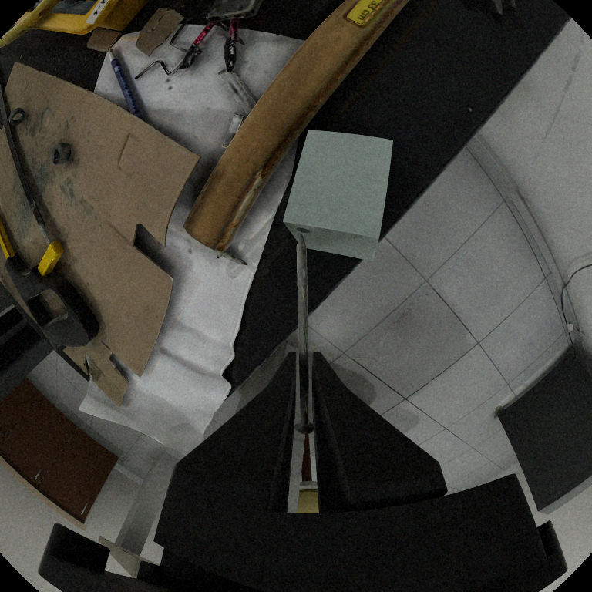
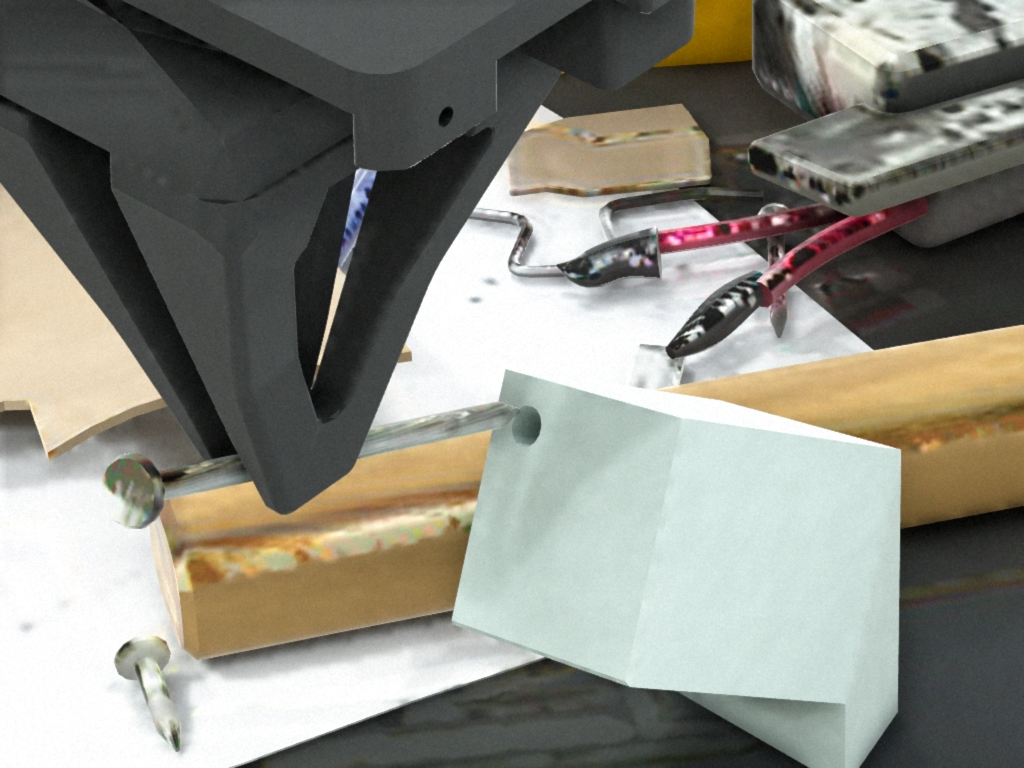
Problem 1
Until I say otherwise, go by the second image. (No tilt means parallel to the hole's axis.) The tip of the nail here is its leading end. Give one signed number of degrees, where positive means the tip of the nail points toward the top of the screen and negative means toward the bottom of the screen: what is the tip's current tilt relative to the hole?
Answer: 12
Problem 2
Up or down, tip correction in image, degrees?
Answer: Down 12°
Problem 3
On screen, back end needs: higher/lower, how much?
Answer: Higher, 12°
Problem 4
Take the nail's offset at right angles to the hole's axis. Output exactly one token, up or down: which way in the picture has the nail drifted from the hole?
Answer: up
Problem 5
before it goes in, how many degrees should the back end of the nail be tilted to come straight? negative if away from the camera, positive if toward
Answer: -12°
